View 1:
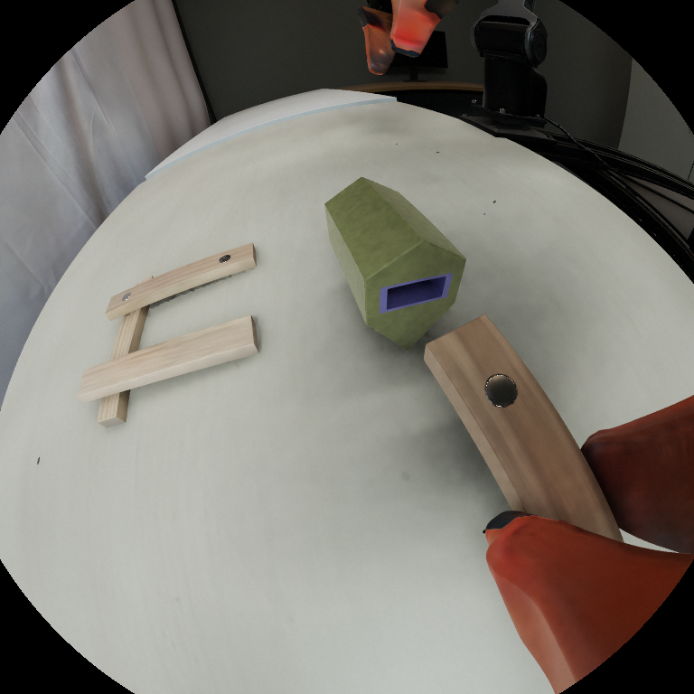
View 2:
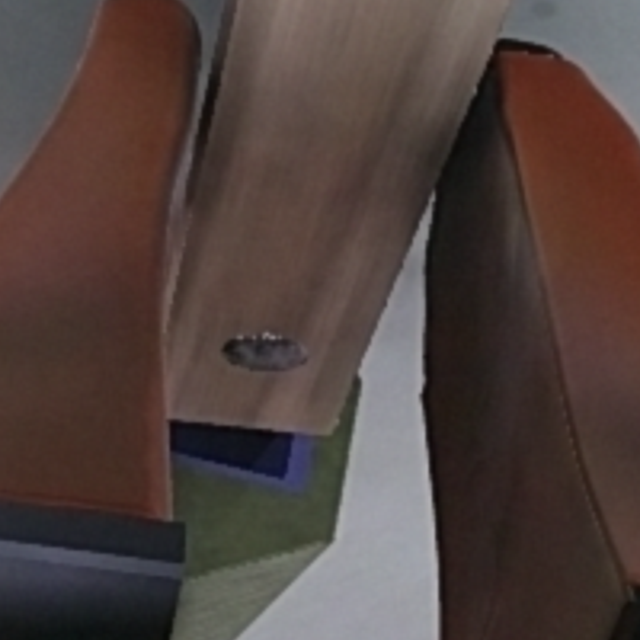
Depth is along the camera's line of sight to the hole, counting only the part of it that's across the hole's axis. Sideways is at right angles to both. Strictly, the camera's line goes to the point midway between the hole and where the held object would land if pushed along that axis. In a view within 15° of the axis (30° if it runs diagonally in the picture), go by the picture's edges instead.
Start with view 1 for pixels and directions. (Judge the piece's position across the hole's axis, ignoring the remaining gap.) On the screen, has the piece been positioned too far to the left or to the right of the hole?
It has been positioned too far to the right.
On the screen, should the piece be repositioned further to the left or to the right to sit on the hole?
It should be repositioned further to the left.
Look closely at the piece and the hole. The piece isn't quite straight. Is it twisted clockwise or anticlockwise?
anticlockwise
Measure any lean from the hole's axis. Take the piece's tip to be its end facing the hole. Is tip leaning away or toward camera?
toward
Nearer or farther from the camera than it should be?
nearer
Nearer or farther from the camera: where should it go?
farther
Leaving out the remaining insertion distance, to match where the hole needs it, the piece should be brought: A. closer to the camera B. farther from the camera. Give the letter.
B
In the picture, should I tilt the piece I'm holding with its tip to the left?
No
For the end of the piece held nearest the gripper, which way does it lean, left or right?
right
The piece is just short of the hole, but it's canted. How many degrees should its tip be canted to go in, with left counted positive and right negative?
-5.1°
